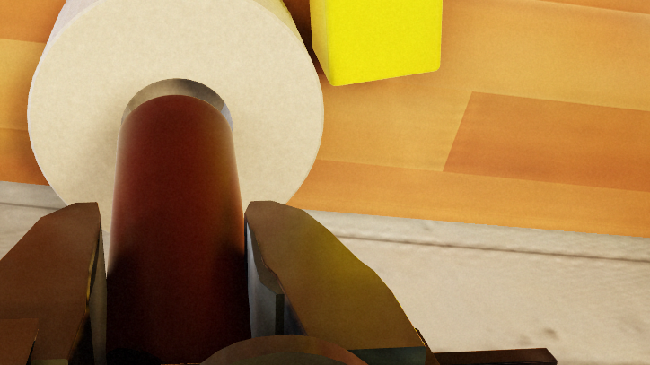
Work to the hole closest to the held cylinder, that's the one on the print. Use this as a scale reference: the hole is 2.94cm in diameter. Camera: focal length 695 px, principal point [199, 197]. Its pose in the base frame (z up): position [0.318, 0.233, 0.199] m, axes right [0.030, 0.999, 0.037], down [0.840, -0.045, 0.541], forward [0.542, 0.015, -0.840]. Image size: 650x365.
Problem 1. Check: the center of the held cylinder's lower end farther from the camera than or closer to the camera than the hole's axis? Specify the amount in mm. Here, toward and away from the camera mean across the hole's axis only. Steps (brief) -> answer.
Leading end at [175, 142], hole at [176, 130]
Gap along the axis ≈ 19.6 mm
Pushed straight in, it lands at [174, 106]
Its miss has a component of 24.5 px closer to the camera
Scale that way ≈ 3.48 px/mm
Offset = 24.5 / 3.48 = 7.0 mm
=> closer, 7.0 mm

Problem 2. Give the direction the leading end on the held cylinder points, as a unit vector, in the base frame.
[-0.14, 0.00, -0.99]

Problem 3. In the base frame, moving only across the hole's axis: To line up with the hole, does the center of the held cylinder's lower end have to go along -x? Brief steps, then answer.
Move right ≈ 0.4 mm, along [0.03, 1.00, 0.00]
Move farther from the camera ≈ 7.0 mm, along [1.00, -0.03, 0.00]
x: 0.4 × 0.03 + 7.0 × 1.0 = 7.0 mm
=> no

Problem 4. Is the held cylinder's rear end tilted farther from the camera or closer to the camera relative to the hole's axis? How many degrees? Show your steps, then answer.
Leading end at [175, 142]
50 mm back along its center line: [180, 309]
If it were straight, that would be at [177, 279]
The difference has a component of 31.6 px farther from the camera
At about 4.36 px/mm, that's 31.6 / 4.36 = 7.2 mm
Its rear end leans asin(7.2 / 50) = 8° that way, so its leading end points closer to the camera
=> farther, 8 deg

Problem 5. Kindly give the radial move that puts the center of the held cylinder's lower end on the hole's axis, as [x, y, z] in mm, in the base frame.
[7.1, 0.2, 0.0]

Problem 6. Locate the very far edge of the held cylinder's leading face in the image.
[176, 186]

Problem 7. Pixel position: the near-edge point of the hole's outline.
[175, 78]

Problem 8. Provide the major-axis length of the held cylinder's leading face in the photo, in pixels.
116 px

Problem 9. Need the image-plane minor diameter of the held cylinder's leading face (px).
93 px

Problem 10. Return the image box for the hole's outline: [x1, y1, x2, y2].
[121, 78, 232, 178]

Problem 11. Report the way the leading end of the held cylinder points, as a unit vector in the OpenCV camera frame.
[-0.04, -0.66, 0.75]

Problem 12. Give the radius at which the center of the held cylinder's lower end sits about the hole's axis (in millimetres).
7.1 mm
